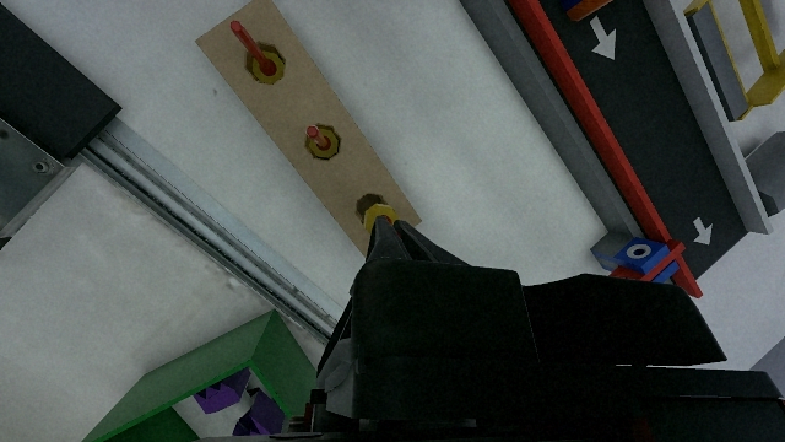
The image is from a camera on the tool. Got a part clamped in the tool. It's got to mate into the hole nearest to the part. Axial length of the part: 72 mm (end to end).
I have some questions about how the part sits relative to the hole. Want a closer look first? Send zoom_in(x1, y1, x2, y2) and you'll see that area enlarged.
zoom_in(310, 170, 440, 300)
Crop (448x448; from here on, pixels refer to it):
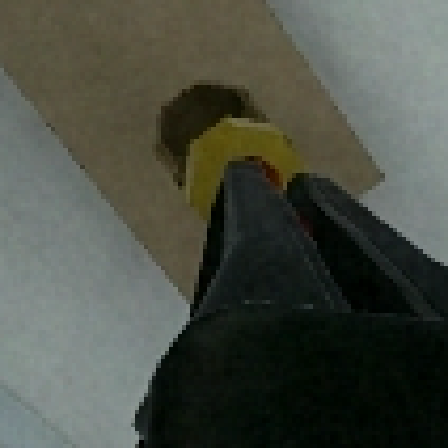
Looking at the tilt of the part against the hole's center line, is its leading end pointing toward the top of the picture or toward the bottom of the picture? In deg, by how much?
Unclear from this view: somewhere between 48° up and 27° down. A closer look or another angle would help.
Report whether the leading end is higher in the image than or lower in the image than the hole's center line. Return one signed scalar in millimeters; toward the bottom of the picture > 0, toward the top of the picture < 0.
1.4
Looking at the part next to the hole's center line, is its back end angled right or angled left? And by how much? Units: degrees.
Hard to tell from this view: probably between 29° left and 45° right. I'd look again from closer, or from another side.
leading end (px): (227, 157)
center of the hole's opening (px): (212, 138)
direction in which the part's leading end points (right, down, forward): [-0.20, -0.20, 0.96]
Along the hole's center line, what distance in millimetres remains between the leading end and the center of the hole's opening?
Can't tell exactly when looking along the axis: about 3 to 26 mm. A look from the side would help.
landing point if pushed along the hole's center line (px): (218, 143)
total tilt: 1°
